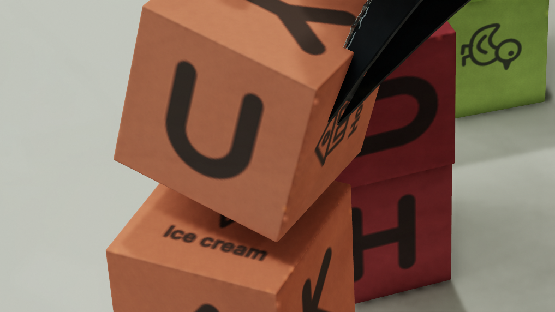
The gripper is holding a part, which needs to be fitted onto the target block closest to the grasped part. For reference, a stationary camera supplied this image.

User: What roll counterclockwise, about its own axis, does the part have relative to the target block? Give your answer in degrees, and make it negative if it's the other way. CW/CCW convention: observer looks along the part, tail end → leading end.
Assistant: -4

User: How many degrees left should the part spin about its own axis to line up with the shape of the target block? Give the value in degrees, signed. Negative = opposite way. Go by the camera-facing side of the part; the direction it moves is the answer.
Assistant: -4

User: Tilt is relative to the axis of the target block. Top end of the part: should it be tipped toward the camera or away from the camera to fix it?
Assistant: away

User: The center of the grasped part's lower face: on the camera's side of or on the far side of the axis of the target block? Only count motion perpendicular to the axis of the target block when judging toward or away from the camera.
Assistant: far side

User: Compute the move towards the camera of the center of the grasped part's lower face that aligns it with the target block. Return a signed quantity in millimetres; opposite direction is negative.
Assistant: 8.3

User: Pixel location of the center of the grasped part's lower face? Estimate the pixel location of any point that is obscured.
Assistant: (239, 155)

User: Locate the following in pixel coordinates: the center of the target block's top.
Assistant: (230, 216)

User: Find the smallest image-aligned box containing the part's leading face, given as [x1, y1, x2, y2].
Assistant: [112, 75, 361, 243]

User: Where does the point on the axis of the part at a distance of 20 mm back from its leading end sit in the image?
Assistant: (253, 96)

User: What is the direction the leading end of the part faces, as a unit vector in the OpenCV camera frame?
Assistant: [-0.20, 0.77, 0.61]

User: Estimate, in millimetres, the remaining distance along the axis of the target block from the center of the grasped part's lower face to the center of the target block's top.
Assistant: 13.5 mm

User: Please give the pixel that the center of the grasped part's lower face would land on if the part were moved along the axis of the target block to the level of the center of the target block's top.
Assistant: (242, 196)

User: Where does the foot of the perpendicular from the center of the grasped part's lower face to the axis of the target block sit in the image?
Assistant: (227, 175)
